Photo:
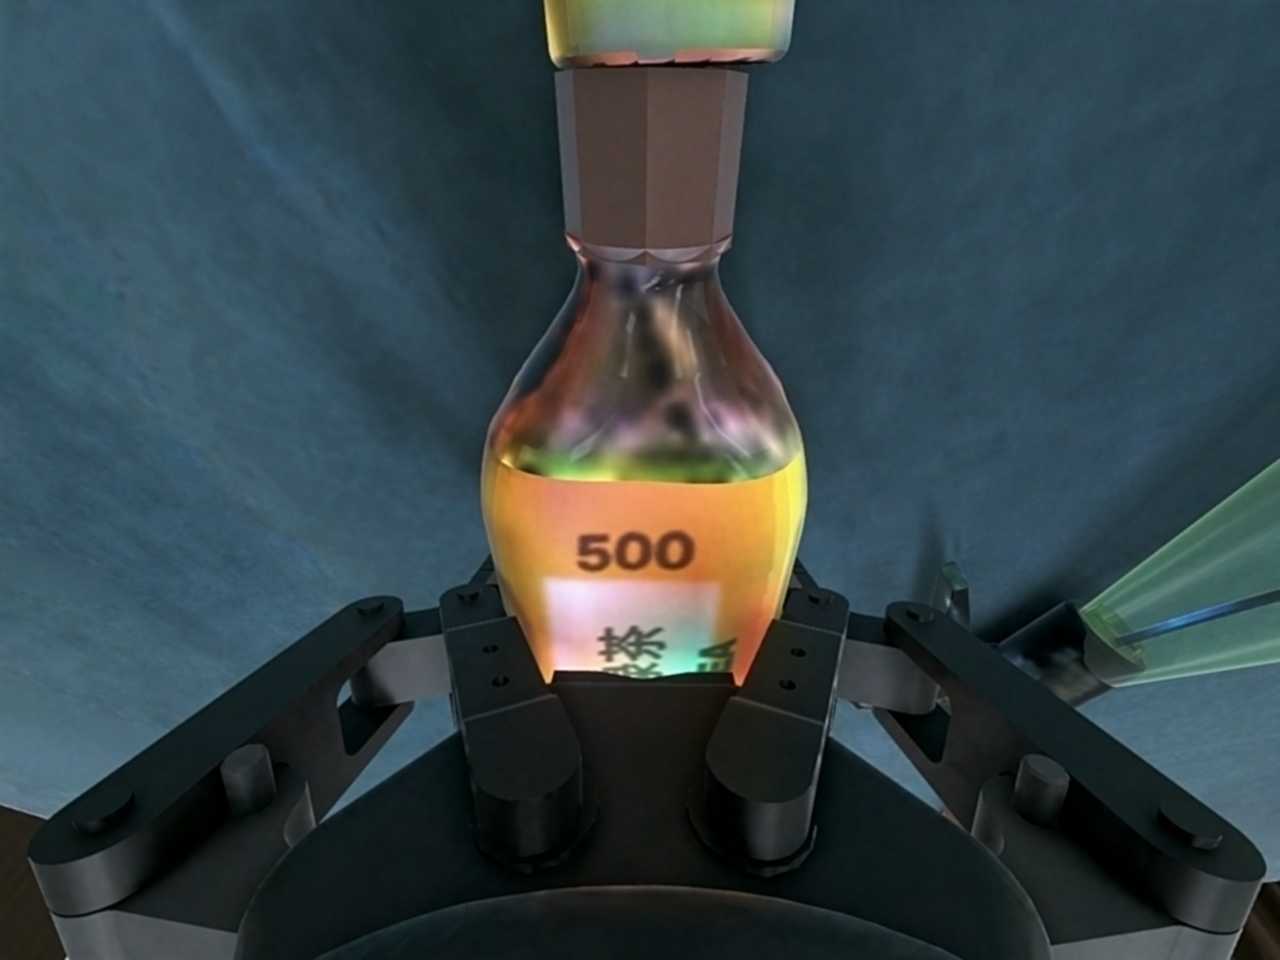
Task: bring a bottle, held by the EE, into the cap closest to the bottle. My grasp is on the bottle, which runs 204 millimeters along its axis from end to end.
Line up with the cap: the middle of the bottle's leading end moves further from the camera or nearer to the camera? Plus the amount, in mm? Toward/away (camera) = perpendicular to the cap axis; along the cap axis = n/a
Unclear from this view: somewhere between 7.0 mm nearer and 9.0 mm further. A closer look or another angle would help.
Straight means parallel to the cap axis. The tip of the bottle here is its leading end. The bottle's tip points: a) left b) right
b
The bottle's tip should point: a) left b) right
a
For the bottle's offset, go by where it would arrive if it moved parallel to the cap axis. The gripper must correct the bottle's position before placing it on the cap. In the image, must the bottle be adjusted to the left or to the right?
To the right
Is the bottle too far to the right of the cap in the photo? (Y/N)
N
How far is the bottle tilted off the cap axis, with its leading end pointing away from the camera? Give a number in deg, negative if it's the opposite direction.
1.2
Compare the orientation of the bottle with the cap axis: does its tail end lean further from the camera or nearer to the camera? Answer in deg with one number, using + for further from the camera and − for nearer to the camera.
-1.2
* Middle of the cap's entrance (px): (668, 65)
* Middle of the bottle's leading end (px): (650, 72)
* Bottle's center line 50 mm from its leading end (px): (646, 390)
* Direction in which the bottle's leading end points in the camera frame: [0.01, -0.81, -0.59]
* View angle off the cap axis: 88.4 degrees
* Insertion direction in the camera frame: [-0.03, -0.80, -0.60]
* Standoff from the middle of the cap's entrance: 0.7 mm
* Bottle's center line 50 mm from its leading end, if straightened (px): (654, 388)
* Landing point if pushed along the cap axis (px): (650, 66)
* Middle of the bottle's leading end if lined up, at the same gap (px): (668, 72)
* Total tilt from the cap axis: 2.3 degrees
